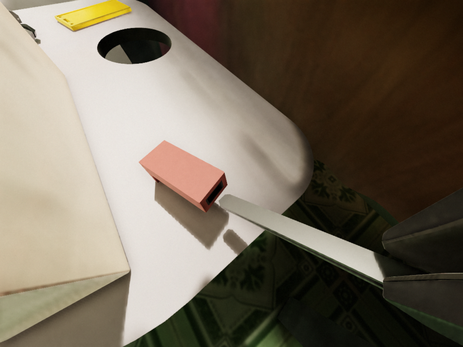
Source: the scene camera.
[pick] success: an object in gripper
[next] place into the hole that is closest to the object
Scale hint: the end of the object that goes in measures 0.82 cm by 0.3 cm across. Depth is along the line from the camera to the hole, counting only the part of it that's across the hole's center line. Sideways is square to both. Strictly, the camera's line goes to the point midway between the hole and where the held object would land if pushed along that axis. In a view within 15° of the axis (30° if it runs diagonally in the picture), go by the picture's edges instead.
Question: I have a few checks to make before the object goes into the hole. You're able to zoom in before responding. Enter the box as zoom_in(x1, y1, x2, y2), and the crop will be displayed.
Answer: zoom_in(170, 150, 270, 250)
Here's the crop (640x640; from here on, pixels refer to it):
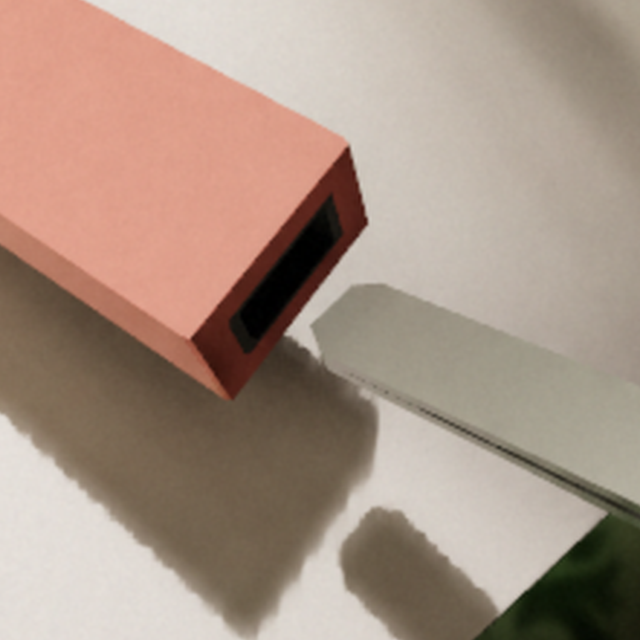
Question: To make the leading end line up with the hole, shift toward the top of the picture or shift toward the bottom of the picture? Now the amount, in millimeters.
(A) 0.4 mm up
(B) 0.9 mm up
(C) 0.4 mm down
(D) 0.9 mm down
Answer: B
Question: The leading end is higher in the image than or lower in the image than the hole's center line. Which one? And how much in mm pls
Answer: 0.9 mm lower
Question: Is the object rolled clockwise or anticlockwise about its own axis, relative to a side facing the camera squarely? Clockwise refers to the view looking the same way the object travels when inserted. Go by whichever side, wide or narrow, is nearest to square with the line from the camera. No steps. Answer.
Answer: clockwise
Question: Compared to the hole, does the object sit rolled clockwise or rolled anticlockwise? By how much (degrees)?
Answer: 9° clockwise
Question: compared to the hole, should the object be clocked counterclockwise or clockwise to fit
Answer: counterclockwise
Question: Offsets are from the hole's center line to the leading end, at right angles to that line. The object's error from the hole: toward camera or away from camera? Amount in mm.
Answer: Away from camera, 4.0 mm.
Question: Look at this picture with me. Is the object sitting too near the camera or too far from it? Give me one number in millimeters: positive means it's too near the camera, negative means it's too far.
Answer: -4.0 mm
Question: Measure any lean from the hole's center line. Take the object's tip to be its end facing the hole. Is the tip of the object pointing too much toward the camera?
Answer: No
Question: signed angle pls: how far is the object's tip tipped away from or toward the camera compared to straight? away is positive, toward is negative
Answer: +16°
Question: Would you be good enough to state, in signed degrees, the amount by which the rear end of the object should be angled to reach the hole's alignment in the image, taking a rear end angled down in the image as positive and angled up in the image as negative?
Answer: +5°
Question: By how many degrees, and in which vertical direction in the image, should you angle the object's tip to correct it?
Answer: 5° up
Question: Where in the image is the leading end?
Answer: (331, 314)
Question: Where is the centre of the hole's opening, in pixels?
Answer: (289, 275)
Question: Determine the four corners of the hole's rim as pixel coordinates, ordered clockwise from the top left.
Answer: (324, 206), (334, 240), (254, 343), (238, 314)
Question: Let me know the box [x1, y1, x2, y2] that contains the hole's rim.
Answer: [238, 206, 334, 343]
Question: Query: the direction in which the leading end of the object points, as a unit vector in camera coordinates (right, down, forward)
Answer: [-0.77, -0.24, 0.59]
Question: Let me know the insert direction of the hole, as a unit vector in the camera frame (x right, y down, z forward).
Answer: [-0.82, -0.43, 0.38]
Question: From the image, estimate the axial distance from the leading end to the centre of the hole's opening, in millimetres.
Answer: 3.3
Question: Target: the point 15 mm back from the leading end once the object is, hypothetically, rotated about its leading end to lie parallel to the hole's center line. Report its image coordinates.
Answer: (486, 409)
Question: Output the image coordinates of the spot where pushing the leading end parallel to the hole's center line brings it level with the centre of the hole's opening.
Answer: (300, 294)
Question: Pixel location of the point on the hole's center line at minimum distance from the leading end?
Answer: (321, 295)
